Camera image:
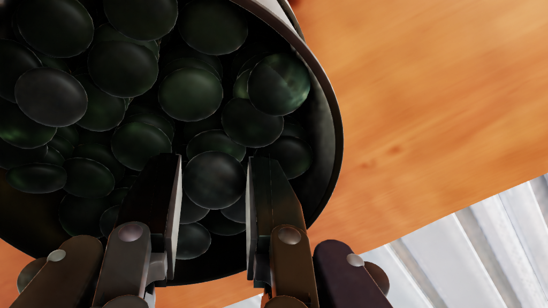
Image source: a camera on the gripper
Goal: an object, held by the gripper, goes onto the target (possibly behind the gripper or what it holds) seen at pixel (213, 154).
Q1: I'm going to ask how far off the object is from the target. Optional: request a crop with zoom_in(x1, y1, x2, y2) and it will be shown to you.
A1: zoom_in(170, 120, 280, 230)
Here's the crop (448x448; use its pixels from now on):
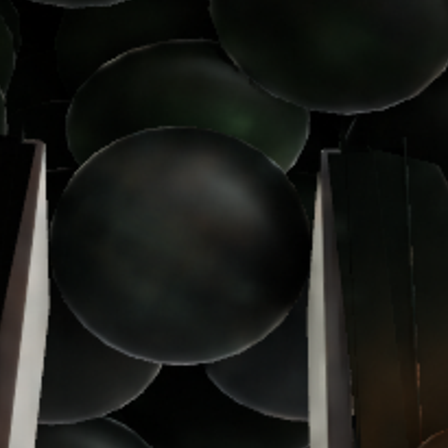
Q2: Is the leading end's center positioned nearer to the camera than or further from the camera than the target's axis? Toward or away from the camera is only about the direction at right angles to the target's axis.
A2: further
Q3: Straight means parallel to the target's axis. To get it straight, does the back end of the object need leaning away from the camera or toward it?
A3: Away from the camera
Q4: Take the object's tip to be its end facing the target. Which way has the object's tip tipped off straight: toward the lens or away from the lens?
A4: Away from the lens, by 16.5°.
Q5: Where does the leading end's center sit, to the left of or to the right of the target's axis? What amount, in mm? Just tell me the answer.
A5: 0.6 mm right
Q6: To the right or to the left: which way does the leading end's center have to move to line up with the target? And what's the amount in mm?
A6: 0.6 mm left
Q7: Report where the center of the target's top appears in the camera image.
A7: (177, 141)
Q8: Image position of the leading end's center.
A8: (181, 237)
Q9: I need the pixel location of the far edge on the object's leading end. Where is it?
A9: (177, 350)
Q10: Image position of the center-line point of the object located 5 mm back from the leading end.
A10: (180, 264)
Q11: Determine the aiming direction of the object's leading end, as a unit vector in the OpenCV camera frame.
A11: [-0.07, -0.40, 0.91]
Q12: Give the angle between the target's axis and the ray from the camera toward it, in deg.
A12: 40.1
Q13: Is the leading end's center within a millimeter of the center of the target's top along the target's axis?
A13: no
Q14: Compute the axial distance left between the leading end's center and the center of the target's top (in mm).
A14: 9.8
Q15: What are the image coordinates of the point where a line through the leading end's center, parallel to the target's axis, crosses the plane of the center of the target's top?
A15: (183, 159)
